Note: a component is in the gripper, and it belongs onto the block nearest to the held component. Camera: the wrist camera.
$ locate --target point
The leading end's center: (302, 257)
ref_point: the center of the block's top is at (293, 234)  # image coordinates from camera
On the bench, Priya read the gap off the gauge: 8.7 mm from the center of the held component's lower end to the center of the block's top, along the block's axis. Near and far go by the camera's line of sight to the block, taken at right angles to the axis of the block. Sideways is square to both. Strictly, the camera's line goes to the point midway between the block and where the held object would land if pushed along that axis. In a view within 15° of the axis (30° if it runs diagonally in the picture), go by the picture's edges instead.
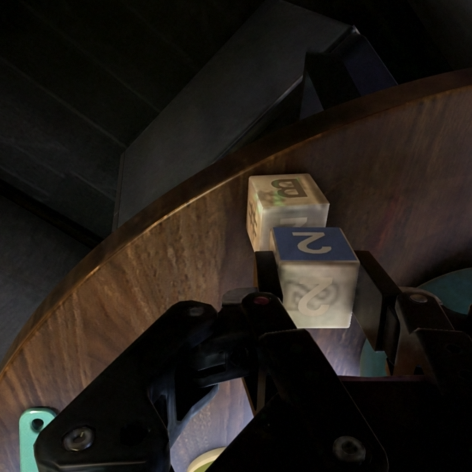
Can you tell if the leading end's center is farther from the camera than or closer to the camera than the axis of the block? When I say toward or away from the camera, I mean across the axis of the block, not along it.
farther

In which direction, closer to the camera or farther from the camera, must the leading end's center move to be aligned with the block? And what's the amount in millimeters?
closer, 7 mm

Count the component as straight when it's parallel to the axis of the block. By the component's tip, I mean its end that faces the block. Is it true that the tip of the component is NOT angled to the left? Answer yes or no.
yes

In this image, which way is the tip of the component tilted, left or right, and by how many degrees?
Right, 4 degrees

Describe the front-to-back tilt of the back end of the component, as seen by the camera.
Leaning toward the camera

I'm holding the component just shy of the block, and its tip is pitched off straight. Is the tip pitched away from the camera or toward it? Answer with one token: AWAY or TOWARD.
AWAY

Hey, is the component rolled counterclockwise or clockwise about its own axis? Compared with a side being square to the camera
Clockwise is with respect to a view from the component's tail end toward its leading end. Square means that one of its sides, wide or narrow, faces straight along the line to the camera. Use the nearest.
clockwise

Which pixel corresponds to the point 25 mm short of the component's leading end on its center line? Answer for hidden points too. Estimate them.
(313, 290)

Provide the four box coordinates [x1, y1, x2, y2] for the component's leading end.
[266, 226, 341, 287]

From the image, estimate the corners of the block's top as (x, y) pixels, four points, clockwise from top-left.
(262, 206), (330, 203), (320, 259), (257, 264)

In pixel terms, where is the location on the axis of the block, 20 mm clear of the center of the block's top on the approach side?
(306, 262)

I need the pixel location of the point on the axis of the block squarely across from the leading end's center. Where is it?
(298, 246)

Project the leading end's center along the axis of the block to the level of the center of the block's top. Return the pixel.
(296, 246)

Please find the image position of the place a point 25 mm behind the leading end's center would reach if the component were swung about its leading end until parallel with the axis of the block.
(321, 297)
